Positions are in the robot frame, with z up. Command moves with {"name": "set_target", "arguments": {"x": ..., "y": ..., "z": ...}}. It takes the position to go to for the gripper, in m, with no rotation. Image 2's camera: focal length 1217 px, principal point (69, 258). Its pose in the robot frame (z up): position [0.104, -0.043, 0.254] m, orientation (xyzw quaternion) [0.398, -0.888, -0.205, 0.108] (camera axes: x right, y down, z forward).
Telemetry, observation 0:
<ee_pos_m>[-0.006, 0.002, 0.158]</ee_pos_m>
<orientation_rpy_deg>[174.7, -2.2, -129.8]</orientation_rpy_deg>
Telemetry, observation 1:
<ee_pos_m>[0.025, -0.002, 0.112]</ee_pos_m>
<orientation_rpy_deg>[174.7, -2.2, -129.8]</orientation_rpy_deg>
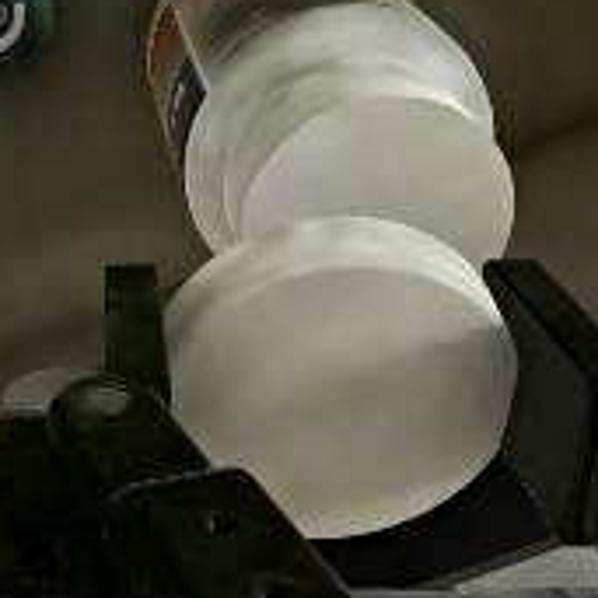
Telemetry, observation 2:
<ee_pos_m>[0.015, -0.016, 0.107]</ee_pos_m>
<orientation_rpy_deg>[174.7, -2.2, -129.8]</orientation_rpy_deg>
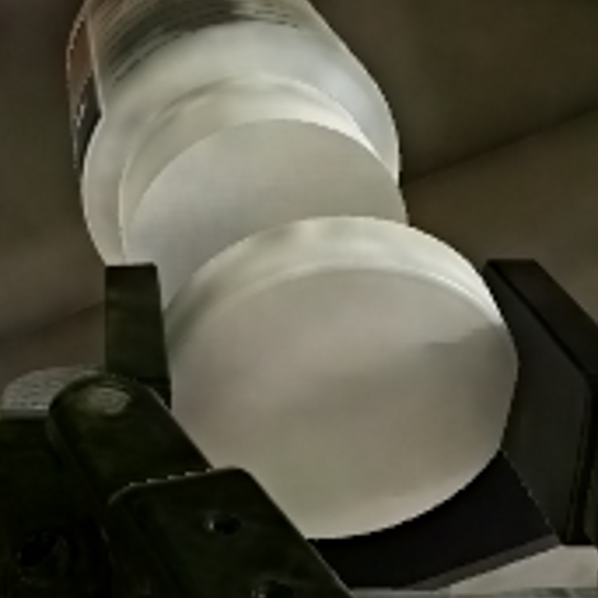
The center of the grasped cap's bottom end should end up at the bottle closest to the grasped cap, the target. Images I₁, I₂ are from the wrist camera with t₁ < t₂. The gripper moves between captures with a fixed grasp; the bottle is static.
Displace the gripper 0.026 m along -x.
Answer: {"name": "set_target", "arguments": {"x": -0.011, "y": -0.016, "z": 0.107}}
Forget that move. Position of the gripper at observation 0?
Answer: [-0.006, 0.002, 0.158]
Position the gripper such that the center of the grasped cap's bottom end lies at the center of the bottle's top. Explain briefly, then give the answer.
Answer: Now at [0.015, -0.016, 0.107]
Move by [0.009, -0.002, -0.018]
x: 0.015 + 0.009 = 0.024
y: -0.016 - 0.002 = -0.018
z: 0.107 - 0.018 = 0.089
Answer: {"name": "set_target", "arguments": {"x": 0.024, "y": -0.018, "z": 0.089}}
